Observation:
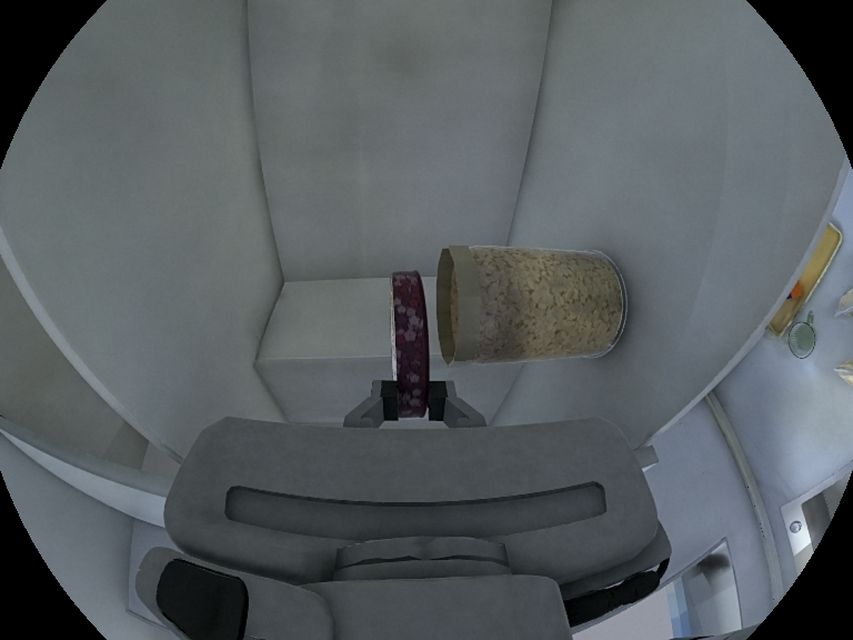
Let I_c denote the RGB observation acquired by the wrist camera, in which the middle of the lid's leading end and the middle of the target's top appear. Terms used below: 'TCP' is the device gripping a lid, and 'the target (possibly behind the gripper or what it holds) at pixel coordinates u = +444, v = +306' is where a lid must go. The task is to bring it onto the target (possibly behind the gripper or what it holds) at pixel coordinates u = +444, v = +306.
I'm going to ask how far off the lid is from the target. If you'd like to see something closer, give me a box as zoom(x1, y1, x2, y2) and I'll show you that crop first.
zoom(220, 160, 600, 540)
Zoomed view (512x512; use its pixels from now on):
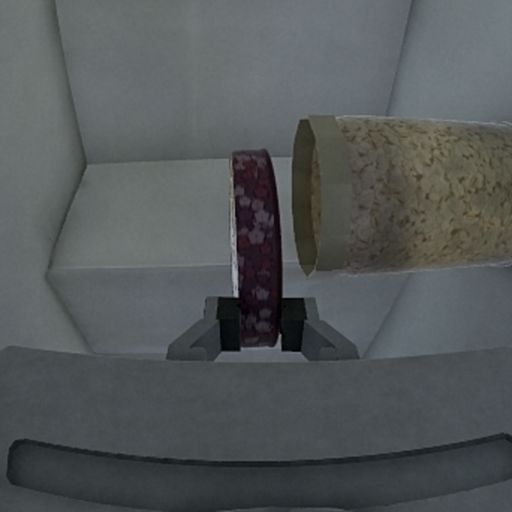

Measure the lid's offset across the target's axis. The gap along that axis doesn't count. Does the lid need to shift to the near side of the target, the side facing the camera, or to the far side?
far

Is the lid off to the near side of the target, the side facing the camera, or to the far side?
near

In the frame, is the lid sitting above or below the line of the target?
Below

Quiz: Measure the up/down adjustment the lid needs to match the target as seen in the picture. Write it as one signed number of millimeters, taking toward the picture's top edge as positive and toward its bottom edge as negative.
+27.2 mm
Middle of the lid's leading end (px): (268, 247)
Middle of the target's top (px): (303, 197)
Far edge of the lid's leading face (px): (258, 243)
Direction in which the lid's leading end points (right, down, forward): [0.99, -0.03, 0.14]
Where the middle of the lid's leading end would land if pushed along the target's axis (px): (311, 246)
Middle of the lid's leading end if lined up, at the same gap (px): (263, 197)
